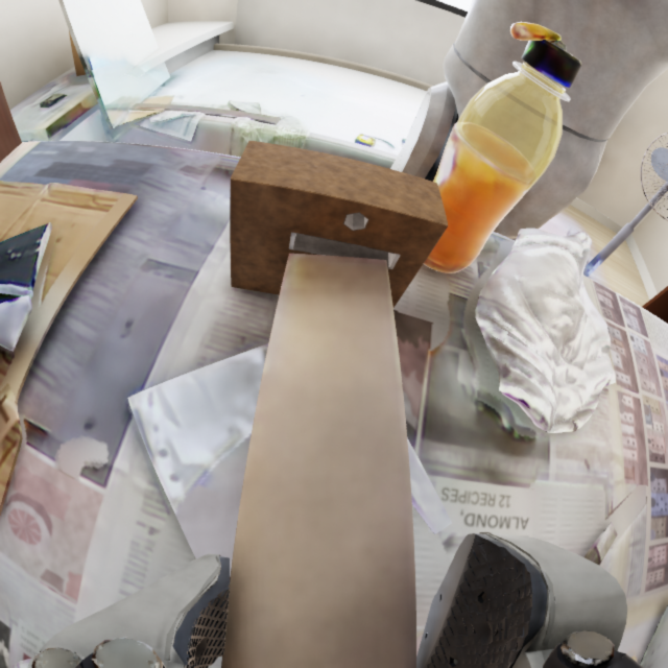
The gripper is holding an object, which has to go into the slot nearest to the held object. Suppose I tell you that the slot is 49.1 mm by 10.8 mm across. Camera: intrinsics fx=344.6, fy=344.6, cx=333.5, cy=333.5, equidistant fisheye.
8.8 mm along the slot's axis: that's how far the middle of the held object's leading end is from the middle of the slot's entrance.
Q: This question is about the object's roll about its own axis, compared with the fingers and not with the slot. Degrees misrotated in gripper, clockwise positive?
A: -2°
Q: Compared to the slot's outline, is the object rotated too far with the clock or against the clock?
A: against
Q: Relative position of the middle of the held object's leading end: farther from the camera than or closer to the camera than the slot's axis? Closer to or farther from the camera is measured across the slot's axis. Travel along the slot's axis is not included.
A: closer
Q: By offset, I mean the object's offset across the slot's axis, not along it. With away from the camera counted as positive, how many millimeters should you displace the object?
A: 3 mm
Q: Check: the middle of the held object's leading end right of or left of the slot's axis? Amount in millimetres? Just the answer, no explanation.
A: left, 3 mm
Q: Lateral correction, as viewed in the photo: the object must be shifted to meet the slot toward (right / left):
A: Right
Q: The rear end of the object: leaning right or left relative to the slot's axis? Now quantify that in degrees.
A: right, 1 degree
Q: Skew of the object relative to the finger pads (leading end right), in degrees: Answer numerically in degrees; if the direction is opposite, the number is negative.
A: -5
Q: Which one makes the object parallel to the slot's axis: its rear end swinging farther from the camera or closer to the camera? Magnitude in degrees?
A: farther, 13 degrees
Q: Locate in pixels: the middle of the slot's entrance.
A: (344, 251)
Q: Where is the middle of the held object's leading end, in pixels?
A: (338, 260)
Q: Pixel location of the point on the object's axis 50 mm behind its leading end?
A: (335, 342)
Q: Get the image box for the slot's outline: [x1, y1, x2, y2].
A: [292, 233, 396, 268]
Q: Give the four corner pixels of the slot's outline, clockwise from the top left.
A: (295, 233), (396, 254), (389, 268), (292, 249)
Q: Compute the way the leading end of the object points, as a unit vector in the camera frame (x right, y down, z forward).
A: [0.03, -0.73, 0.68]
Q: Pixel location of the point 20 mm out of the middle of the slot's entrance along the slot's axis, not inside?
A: (343, 283)
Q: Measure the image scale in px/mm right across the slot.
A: 2.1
